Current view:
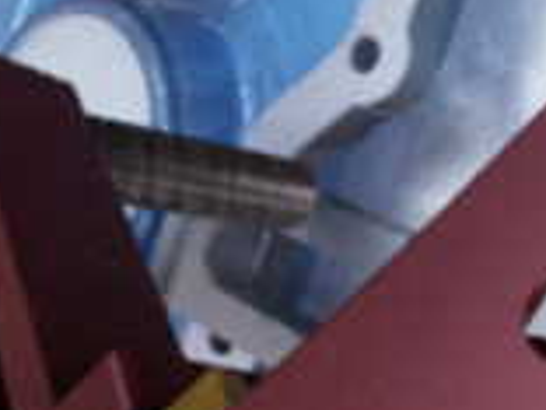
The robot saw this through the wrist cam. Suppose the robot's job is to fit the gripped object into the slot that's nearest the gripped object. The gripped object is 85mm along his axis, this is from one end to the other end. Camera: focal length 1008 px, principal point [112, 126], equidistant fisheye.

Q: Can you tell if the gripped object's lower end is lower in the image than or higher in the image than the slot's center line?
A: higher
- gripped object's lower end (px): [289, 194]
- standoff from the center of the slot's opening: 12.6 mm
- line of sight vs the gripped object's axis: 38°
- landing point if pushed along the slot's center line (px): [323, 201]
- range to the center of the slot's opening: 23.1 cm
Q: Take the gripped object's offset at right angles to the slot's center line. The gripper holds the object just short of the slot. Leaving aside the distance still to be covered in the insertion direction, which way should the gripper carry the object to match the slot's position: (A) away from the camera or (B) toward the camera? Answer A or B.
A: A
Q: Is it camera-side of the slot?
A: Yes.
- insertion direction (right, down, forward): [0.74, 0.17, 0.65]
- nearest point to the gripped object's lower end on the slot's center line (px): [246, 275]
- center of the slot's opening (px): [281, 278]
